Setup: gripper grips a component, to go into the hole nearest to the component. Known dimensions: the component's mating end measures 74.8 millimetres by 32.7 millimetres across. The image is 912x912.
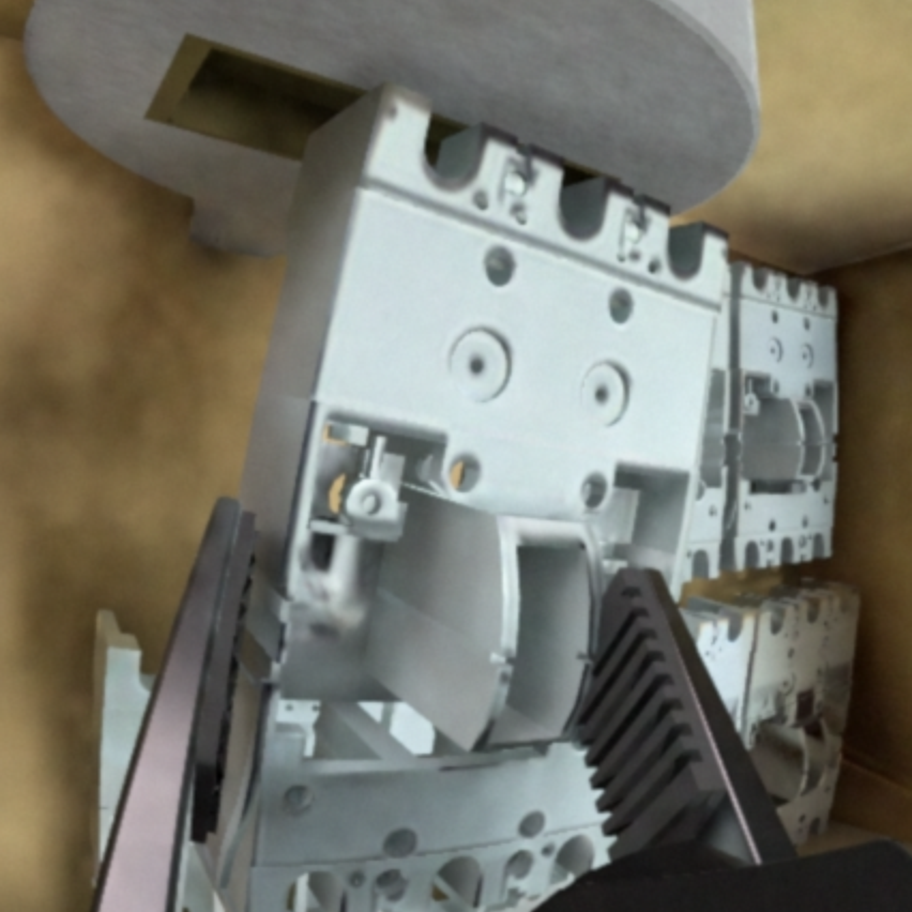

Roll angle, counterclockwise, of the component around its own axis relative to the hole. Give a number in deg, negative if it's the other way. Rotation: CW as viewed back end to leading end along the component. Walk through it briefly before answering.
Across its leading end, its midline runs from [343, 110] to [669, 243]
Matched to the hole, that would run from [344, 109] to [668, 243]
So it's rolled about 1° counterclockwise
=> 1
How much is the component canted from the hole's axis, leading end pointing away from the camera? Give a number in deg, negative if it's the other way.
-1
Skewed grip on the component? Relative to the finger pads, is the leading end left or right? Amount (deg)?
1 degree left
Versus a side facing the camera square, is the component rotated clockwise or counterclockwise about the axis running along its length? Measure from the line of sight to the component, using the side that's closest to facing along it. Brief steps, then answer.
Across its leading end, its midline runs from [343, 110] to [669, 243]
Square to the camera, that would run from [330, 150] to [724, 221]
So it's rolled about 33° clockwise
=> Clockwise
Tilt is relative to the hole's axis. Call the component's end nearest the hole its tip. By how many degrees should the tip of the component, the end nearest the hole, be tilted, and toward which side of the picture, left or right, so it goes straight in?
6° to the left
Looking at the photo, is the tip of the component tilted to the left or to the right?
To the right.
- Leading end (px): [528, 184]
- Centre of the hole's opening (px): [383, 146]
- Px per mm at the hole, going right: 5.3
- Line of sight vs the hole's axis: 68 degrees
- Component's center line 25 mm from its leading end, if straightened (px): [518, 319]
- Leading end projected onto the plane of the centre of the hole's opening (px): [529, 157]
